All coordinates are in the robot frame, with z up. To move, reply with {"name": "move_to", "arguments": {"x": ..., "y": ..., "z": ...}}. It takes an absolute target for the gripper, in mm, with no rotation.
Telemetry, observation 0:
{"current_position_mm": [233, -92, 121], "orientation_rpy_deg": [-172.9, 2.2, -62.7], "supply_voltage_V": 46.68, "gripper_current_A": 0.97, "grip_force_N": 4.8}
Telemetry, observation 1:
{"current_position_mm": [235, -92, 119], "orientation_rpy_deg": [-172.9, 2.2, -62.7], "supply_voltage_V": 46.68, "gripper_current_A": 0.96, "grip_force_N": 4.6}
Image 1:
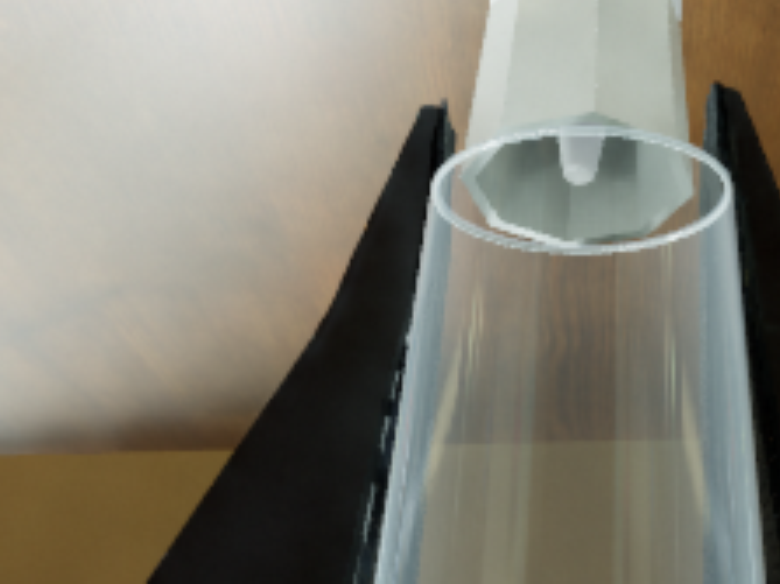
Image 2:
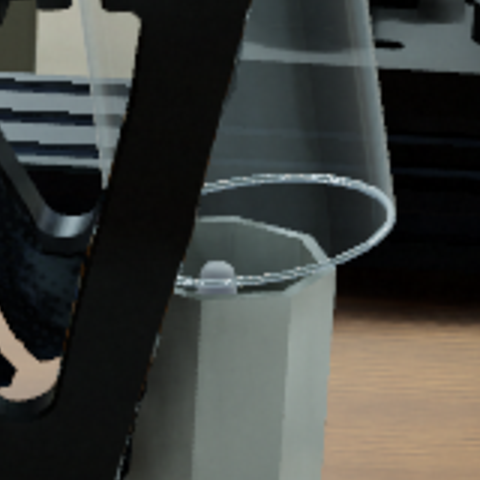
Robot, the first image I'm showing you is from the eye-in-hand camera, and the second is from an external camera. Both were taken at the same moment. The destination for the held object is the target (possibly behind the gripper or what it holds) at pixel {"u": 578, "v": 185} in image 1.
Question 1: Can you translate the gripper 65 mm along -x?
{"name": "move_to", "arguments": {"x": 170, "y": -92, "z": 119}}

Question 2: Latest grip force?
4.6 N

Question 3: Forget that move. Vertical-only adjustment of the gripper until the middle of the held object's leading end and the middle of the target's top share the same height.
{"name": "move_to", "arguments": {"x": 235, "y": -92, "z": 116}}

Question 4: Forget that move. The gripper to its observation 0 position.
{"name": "move_to", "arguments": {"x": 233, "y": -92, "z": 121}}
